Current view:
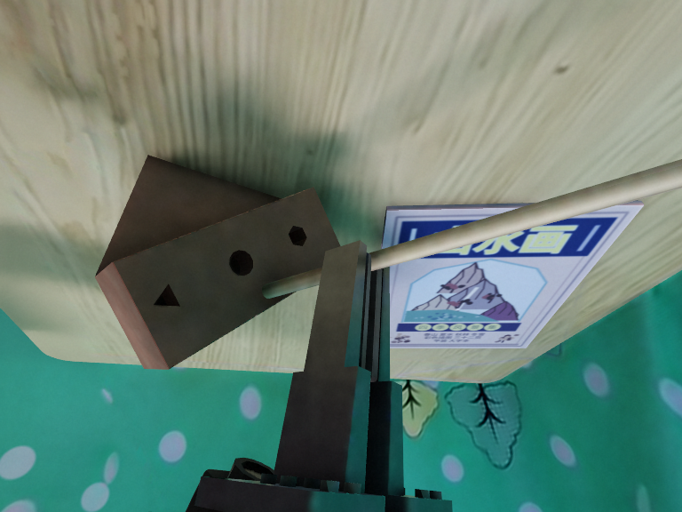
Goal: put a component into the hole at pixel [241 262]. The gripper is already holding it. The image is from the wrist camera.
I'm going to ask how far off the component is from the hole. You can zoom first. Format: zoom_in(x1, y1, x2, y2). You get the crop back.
zoom_in(200, 230, 350, 380)
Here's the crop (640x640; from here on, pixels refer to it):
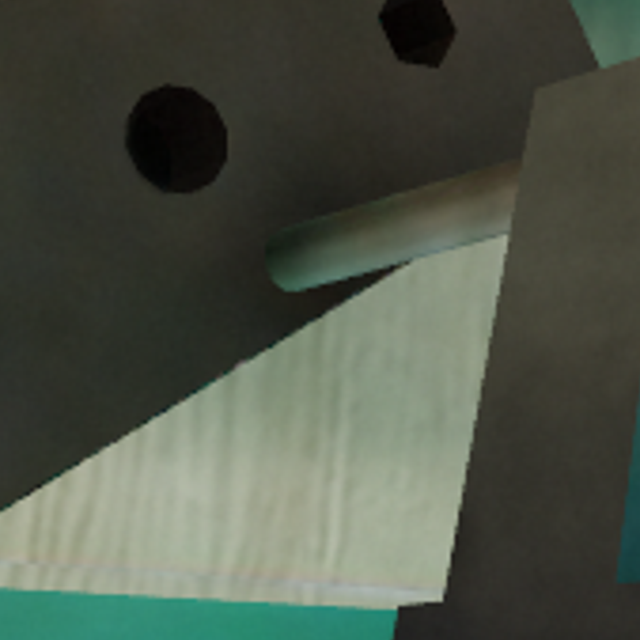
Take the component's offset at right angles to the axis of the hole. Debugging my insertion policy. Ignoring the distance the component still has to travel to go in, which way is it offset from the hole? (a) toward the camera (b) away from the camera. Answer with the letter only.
b
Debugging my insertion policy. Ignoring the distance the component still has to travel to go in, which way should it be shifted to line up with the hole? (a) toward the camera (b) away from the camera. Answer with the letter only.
a
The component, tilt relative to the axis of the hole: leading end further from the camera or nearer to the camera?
nearer
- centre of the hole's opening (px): (178, 139)
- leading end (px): (283, 261)
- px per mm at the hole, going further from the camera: 9.0
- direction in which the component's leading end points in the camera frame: [-0.79, 0.25, 0.56]
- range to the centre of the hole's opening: 17.2 cm
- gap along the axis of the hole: 0.37 cm
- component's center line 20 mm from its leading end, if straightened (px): (395, 231)
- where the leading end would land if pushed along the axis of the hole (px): (265, 266)
